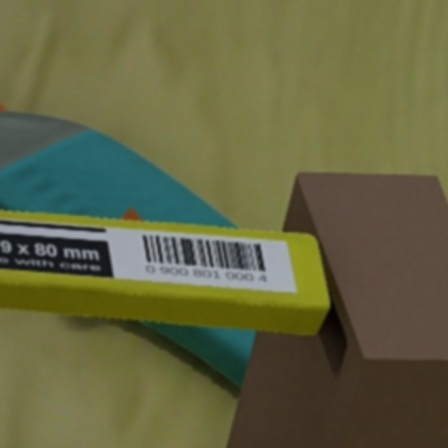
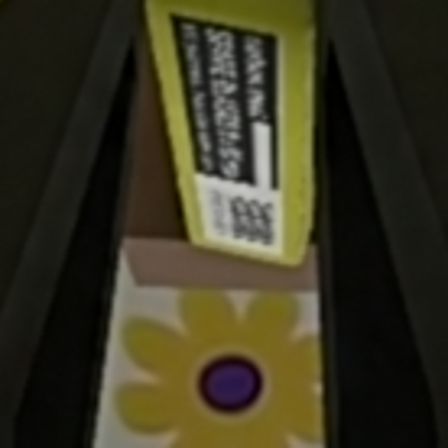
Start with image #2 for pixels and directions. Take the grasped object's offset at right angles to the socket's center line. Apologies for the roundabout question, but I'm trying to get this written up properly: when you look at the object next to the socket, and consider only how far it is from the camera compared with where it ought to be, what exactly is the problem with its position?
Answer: It's too close to the camera
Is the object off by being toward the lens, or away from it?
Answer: Toward the lens, 7.8 mm.
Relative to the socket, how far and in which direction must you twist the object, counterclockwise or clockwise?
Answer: Twist it 11° counterclockwise.
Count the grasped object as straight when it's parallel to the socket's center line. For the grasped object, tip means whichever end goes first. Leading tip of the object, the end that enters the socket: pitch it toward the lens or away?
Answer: Toward the lens
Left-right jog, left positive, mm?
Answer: 1.6 mm
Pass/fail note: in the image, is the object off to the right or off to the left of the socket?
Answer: Off to the right
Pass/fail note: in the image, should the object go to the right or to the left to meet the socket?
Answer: To the left
